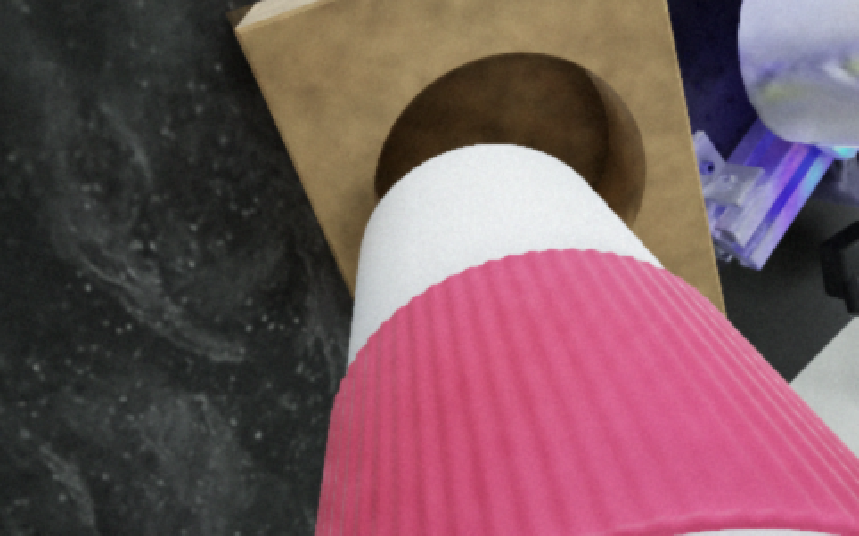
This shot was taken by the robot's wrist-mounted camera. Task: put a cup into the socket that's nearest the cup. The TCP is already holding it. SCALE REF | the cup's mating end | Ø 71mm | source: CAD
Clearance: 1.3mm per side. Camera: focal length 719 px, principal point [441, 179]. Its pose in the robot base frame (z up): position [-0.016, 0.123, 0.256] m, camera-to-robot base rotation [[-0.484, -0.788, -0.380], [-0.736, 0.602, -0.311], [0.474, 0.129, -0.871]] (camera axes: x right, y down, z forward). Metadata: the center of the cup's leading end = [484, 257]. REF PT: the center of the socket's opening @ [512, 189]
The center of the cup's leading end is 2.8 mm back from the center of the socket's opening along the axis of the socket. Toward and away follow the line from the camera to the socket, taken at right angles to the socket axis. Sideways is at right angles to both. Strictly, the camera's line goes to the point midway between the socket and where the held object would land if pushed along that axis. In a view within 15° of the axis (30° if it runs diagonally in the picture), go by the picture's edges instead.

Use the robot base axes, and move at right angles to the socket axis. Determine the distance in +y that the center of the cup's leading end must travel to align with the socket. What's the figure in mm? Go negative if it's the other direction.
-14.1
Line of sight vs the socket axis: 26°
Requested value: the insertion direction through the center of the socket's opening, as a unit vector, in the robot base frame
[0.00, -0.41, -0.91]
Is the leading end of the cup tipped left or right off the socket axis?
Right
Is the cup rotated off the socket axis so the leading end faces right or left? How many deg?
Right, 2°
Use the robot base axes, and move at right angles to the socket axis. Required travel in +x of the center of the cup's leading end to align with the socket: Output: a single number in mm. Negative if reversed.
12.1
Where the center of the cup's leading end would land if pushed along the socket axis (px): [483, 252]
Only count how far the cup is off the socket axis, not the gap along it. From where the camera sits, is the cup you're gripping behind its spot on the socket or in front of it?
Behind
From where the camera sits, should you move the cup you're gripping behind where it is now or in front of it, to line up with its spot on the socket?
In front
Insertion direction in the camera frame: [-0.13, -0.37, 0.92]
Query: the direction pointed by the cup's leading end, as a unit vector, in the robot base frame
[0.04, -0.45, -0.89]
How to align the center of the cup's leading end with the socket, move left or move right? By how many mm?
Right, 14.5 mm
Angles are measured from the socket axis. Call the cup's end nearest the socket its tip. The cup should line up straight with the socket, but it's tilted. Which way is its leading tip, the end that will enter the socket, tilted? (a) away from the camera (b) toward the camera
b
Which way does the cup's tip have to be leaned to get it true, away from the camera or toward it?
Away
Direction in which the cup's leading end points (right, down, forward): [-0.11, -0.41, 0.90]
